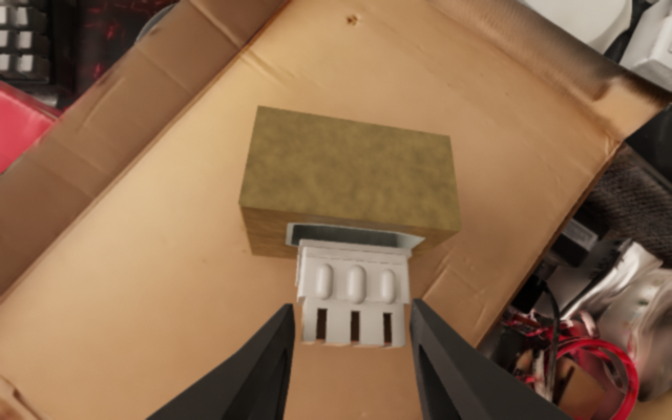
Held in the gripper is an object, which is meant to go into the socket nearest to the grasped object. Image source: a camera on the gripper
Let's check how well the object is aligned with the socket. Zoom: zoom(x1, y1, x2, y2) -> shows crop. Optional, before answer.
zoom(250, 150, 520, 420)
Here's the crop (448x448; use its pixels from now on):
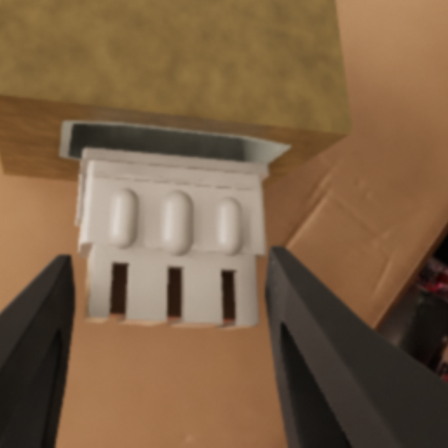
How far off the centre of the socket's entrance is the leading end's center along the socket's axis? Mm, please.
0.6 mm
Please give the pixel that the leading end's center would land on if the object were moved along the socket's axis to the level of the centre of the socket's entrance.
[169, 167]
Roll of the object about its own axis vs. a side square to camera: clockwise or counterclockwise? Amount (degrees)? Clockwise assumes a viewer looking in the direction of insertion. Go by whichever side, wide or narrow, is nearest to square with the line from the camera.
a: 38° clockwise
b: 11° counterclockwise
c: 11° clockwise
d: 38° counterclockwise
c
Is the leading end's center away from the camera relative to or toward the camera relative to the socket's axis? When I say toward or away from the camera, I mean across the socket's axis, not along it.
away
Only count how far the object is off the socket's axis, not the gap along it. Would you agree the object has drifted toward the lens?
No
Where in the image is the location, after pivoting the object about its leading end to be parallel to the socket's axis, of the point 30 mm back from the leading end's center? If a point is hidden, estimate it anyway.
[165, 301]
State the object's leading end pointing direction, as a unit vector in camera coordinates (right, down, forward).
[0.04, -0.89, 0.45]
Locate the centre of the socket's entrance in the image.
[168, 151]
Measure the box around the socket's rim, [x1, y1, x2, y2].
[67, 119, 285, 176]
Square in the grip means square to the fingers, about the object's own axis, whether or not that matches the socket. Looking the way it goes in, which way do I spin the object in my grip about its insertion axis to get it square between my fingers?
Counterclockwise
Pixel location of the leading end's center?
[169, 169]
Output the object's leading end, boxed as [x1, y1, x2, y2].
[79, 146, 269, 189]
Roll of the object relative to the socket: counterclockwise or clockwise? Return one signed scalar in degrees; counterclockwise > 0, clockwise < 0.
1
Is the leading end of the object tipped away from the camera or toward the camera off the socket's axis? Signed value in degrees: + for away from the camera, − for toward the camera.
2
